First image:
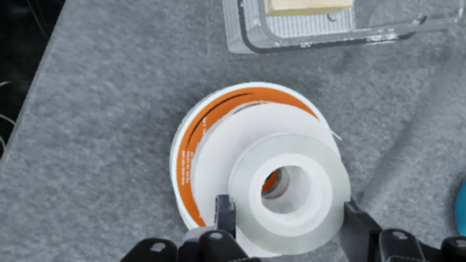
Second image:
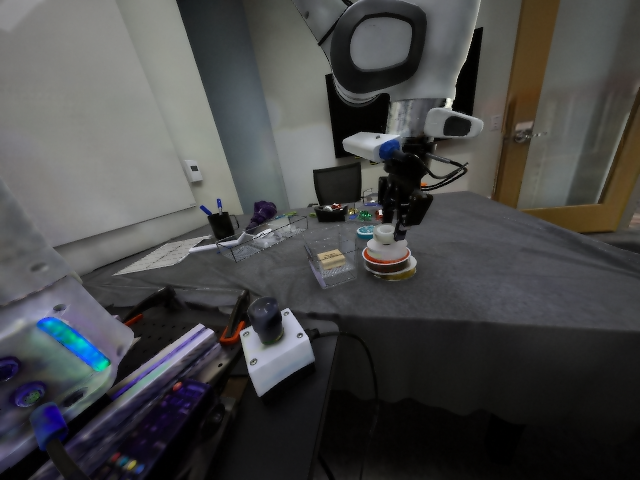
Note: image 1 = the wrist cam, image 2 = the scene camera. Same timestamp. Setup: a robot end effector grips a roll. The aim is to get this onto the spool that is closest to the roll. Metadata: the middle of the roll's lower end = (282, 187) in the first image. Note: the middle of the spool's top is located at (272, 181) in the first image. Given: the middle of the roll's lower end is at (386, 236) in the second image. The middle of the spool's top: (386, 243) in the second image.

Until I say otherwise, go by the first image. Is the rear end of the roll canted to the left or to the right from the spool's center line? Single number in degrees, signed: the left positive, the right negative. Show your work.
Leading end at (282, 187)
10 mm back along its center line: (286, 191)
If it were straight, that would be at (290, 192)
The difference has a component of 4.0 px to the left
At about 2.04 px/mm, that's 4.0 / 2.04 = 2.0 mm
Its rear end leans asin(2.0 / 10) = 12° that way, so its leading end points to the right
Answer: 12

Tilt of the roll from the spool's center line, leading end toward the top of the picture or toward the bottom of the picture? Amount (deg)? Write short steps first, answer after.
Leading end at (282, 187)
10 mm back along its center line: (286, 191)
If it were straight, that would be at (290, 192)
The difference has a component of 1.3 px toward the top of the picture
At about 2.13 px/mm, that's 1.3 / 2.13 = 0.6 mm
Its rear end leans asin(0.6 / 10) = 3° that way, so its leading end points toward the bottom of the picture
Answer: 3° down

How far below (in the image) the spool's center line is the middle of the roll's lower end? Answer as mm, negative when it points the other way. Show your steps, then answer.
Leading end at (282, 187), spool at (272, 181)
Gap along the axis ≈ 14.0 mm
Pushed straight on, it lands at (273, 181)
Its miss has a component of 0.3 px toward the bottom of the picture
Scale that way ≈ 1.87 px/mm
Offset = 0.3 / 1.87 = 0.2 mm
Answer: 0.2
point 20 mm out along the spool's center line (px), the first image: (286, 190)
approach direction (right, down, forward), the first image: [-0.23, -0.08, 0.97]
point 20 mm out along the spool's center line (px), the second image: (386, 234)
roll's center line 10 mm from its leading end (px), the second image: (386, 232)
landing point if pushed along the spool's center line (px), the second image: (386, 242)
